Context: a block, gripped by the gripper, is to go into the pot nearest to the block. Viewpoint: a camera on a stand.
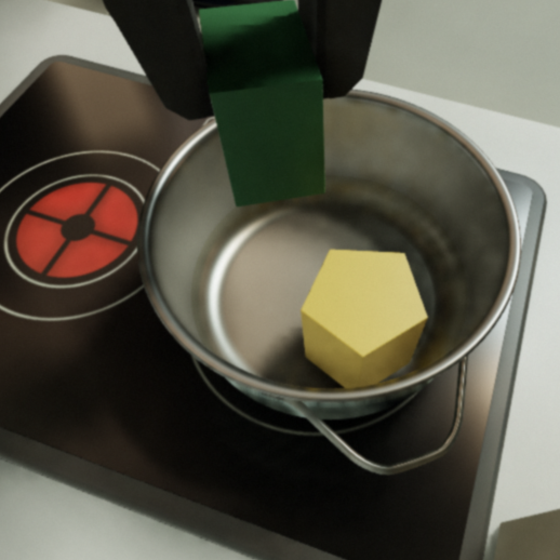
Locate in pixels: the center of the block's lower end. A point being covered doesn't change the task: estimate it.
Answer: [271, 156]
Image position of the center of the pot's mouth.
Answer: [330, 216]
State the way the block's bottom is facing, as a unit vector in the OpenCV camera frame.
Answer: [-0.01, 0.56, 0.83]
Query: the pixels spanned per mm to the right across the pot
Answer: 3.1
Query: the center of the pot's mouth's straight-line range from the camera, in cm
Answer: 16.1 cm
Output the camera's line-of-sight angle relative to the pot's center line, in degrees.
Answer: 37°
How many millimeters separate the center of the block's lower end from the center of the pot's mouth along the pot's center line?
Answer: 12 mm
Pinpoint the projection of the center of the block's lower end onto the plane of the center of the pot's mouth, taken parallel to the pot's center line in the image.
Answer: [275, 182]
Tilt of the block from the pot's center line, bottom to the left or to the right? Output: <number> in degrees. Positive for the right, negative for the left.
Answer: 0
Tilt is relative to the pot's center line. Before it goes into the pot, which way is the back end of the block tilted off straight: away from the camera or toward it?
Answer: The back end is tilted 6° away from the camera.
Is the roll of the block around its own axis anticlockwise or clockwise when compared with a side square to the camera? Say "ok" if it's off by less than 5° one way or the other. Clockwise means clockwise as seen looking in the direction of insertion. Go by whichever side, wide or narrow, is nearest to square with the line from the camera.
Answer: ok
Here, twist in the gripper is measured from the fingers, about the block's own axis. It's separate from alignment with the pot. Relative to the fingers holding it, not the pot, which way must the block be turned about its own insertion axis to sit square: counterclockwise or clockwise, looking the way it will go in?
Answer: Counterclockwise
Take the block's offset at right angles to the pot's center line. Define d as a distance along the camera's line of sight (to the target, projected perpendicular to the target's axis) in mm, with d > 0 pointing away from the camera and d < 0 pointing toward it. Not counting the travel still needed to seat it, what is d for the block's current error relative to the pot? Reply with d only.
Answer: 15
